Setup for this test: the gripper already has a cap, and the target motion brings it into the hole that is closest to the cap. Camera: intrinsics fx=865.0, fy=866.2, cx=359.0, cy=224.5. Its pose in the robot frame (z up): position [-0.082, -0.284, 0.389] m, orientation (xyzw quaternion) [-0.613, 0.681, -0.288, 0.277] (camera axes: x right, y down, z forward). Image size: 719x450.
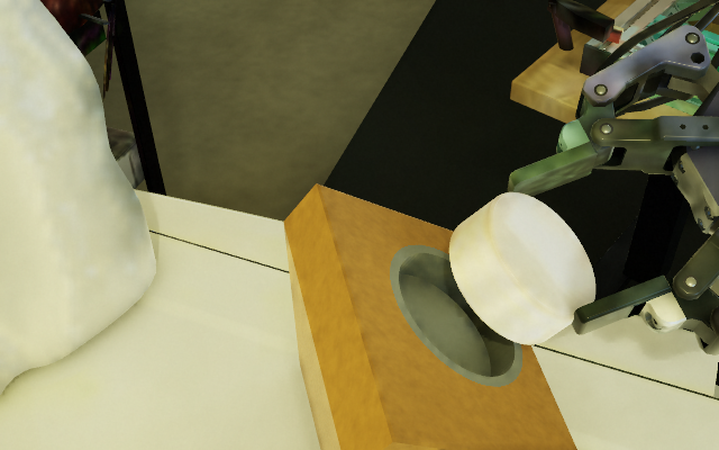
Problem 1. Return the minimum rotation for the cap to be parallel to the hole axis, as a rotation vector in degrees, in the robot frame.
[1, 7, 6]
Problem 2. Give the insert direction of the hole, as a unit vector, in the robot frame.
[0.00, 0.61, -0.79]
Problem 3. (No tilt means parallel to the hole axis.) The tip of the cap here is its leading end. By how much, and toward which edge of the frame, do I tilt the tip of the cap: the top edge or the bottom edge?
5° toward the bottom edge
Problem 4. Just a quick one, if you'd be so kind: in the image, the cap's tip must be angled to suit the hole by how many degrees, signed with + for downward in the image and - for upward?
+5°
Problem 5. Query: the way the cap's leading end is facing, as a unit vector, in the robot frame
[0.16, 0.58, -0.80]
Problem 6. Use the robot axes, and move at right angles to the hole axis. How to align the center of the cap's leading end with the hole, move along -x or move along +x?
-x
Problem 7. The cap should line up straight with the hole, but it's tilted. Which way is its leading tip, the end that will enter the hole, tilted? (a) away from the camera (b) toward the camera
a
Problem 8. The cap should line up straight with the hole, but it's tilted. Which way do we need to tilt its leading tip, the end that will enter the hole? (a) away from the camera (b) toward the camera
b
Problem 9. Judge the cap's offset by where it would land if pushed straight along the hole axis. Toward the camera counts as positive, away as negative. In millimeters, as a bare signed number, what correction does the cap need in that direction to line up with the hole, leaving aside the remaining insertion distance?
12
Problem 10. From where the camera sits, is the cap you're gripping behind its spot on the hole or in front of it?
Behind
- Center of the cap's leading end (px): (502, 281)
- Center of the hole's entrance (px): (458, 312)
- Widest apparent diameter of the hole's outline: 152 px
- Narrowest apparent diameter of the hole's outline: 75 px
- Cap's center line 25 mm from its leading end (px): (542, 252)
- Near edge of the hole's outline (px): (427, 339)
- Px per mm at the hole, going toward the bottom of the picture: 2.3
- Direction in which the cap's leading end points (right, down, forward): [-0.58, 0.52, 0.63]
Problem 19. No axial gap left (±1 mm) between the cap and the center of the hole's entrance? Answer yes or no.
No
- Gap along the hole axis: 20 mm
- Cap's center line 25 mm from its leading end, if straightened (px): (542, 246)
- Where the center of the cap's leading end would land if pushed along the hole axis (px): (472, 308)
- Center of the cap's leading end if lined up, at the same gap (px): (488, 285)
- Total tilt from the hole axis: 9°
